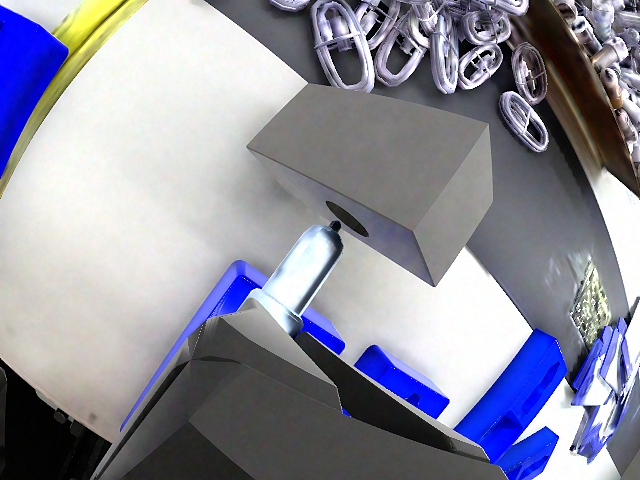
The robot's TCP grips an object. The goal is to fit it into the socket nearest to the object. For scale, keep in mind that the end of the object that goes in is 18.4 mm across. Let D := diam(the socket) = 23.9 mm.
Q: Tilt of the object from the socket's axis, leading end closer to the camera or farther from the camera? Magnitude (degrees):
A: 10° farther
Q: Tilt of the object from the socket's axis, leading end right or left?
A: left
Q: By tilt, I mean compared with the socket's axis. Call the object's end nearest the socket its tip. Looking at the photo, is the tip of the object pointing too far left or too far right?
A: It's pointing too far left.
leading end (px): [338, 221]
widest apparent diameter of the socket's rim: 56 px
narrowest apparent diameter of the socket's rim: 11 px
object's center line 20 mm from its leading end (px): [311, 259]
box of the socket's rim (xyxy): [325, 200, 368, 237]
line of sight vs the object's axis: 70°
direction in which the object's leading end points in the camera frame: [0.56, -0.78, 0.26]
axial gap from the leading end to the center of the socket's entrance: 3.8 mm
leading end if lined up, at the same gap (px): [341, 225]
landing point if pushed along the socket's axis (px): [344, 214]
